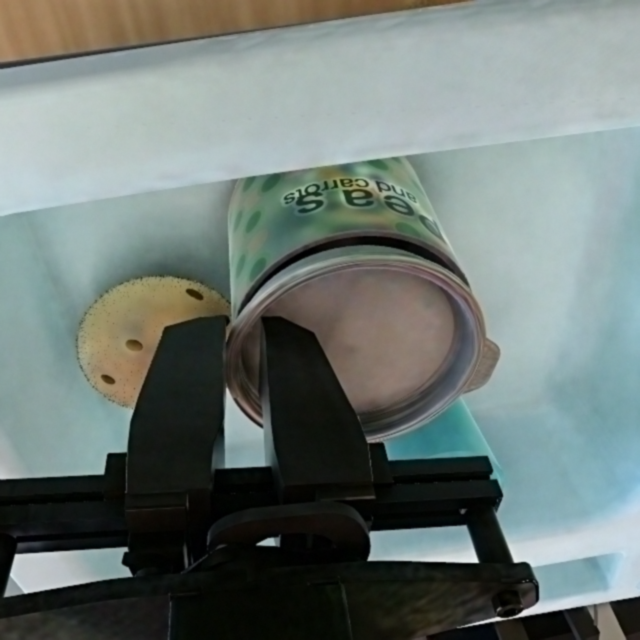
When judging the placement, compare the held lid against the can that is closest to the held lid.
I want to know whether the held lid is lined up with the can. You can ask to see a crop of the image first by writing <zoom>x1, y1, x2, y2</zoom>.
<zoom>100, 130, 480, 510</zoom>
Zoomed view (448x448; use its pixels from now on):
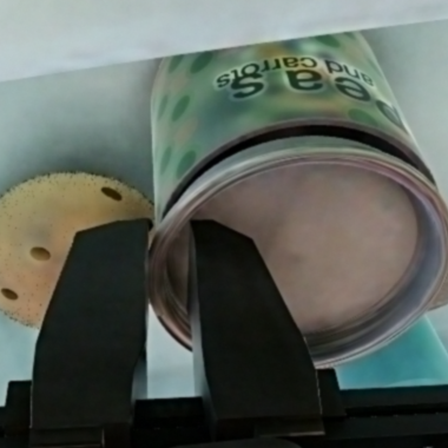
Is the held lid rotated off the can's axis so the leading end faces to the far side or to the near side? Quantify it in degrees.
0°
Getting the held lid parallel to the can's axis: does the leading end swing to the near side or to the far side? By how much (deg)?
0°
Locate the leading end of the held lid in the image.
(296, 246)
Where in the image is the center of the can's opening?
(300, 239)
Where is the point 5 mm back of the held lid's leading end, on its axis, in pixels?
(300, 262)
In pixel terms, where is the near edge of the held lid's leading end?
(269, 140)
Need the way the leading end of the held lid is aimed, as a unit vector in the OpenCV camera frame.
[-0.12, -0.65, 0.75]
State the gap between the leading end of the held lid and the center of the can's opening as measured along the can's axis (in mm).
2.4 mm
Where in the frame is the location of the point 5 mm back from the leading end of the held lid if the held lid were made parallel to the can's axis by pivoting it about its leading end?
(300, 262)
